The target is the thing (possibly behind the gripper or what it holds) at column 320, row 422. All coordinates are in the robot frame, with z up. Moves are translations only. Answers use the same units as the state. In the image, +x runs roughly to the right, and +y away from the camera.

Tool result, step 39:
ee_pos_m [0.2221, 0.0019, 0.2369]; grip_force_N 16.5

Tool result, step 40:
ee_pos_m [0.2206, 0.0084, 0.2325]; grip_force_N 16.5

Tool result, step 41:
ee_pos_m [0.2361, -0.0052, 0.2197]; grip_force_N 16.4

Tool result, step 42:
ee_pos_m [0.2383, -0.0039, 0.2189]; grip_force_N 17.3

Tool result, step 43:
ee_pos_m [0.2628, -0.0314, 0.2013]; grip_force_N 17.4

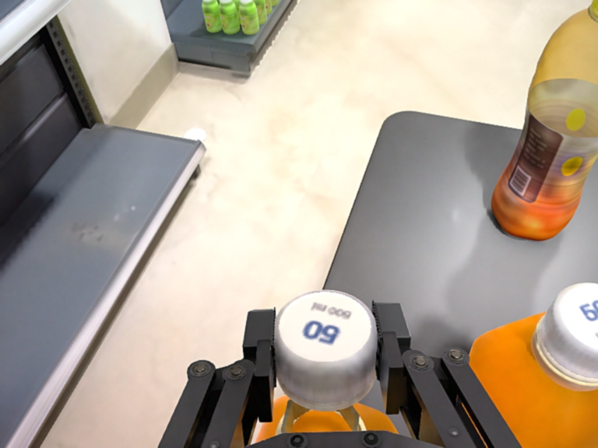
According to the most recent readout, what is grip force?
17.4 N
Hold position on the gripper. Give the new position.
[0.2628, -0.0314, 0.2013]
